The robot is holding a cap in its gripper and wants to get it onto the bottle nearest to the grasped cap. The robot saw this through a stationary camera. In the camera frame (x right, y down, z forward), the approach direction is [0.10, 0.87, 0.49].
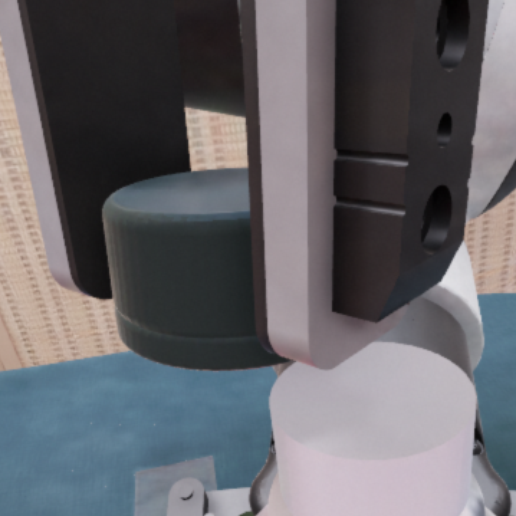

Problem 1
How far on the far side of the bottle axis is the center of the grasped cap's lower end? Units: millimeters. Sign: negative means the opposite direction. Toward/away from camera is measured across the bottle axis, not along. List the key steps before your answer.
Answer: Leading end at (237, 318), bottle at (369, 391)
Gap along the axis ≈ 9.3 mm
Pushed straight on, it lands at (245, 375)
Its miss has a component of 26.0 px away from the camera
Scale that way ≈ 3.97 px/mm
Offset = 26.0 / 3.97 = 6.5 mm
Answer: 6.5
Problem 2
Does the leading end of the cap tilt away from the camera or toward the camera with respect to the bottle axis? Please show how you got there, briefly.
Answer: Leading end at (237, 318)
10 mm back along its center line: (231, 246)
If it were straight, that would be at (227, 248)
The difference has a component of 1.9 px away from the camera
At about 2.8 px/mm, that's 1.9 / 2.8 = 0.7 mm
Its tail end leans asin(0.7 / 10) = 4° that way, so its leading end points toward the camera
Answer: Toward
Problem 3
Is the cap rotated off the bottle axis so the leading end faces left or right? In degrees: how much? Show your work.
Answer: Leading end at (237, 318)
10 mm back along its center line: (231, 246)
If it were straight, that would be at (227, 248)
The difference has a component of 3.8 px right
At about 7.76 px/mm, that's 3.8 / 7.76 = 0.5 mm
Its tail end leans asin(0.5 / 10) = 3° that way, so its leading end points left
Answer: Left, 3°
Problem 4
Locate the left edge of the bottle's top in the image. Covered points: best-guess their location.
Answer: (268, 400)
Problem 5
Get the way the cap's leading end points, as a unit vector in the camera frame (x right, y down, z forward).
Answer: [0.05, 0.90, 0.43]
